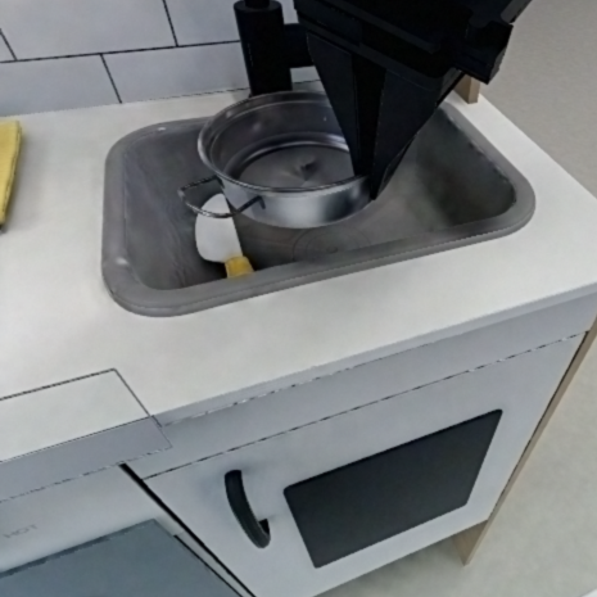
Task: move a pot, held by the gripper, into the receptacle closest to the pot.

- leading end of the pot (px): (306, 182)
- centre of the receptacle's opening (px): (318, 166)
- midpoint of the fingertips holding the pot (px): (371, 188)
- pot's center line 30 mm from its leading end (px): (299, 133)
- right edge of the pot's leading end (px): (378, 177)
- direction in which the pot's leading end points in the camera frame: [-0.05, 0.67, 0.74]
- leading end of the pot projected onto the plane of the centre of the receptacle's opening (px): (308, 198)
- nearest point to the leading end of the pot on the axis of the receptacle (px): (316, 151)
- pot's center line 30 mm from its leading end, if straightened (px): (299, 132)
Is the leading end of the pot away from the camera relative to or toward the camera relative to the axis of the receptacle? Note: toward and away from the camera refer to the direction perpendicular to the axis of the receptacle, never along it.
toward
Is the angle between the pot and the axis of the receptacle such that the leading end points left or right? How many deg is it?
left, 0.2 deg
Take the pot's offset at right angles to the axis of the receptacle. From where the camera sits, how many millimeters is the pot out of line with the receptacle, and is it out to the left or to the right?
8.4 mm, to the left
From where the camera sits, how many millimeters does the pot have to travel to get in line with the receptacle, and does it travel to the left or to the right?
8.4 mm, to the right
